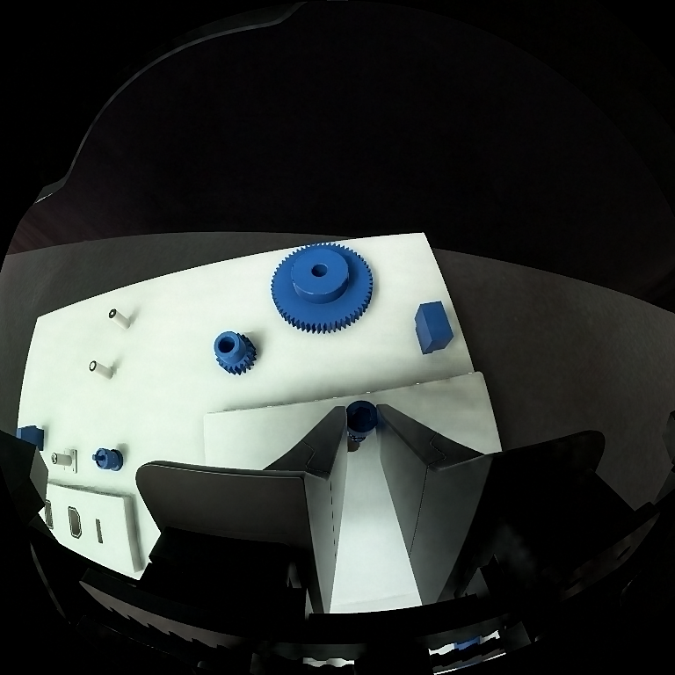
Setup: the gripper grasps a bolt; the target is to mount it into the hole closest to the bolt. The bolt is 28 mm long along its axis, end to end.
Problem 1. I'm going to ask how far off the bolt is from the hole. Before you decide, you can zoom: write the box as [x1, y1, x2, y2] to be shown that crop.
[320, 380, 420, 480]
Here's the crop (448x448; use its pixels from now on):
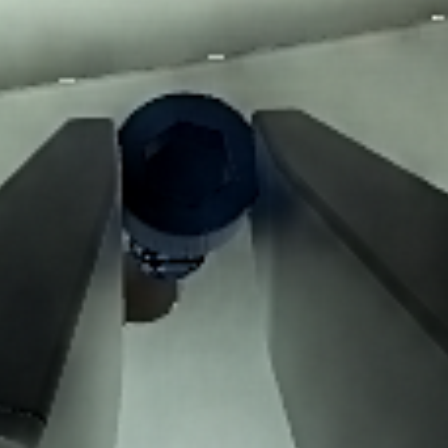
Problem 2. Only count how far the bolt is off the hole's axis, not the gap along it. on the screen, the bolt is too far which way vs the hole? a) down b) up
b
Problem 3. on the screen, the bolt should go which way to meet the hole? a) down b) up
a
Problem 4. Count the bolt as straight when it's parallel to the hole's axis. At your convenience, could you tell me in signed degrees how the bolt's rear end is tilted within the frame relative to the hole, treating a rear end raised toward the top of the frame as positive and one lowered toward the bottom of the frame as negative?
+8°
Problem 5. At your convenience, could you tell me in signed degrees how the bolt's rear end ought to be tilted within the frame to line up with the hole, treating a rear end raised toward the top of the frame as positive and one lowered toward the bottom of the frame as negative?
-8°
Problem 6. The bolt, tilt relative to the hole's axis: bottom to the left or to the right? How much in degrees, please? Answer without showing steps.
1 deg left
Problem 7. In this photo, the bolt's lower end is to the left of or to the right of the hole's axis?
right
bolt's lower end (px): (169, 241)
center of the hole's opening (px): (140, 280)
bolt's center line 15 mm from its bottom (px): (177, 204)
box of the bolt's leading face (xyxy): [129, 203, 209, 280]
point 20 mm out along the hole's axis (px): (142, 267)
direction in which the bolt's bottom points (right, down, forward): [0.01, 0.53, 0.85]
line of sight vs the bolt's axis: 14 deg
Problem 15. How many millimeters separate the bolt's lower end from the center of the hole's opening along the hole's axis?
Unclear from nearly end-on: probably 0 to 12 mm. A side view would settle it.
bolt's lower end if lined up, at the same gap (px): (140, 276)
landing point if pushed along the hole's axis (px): (167, 246)
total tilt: 8 deg
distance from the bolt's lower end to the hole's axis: 4.6 mm
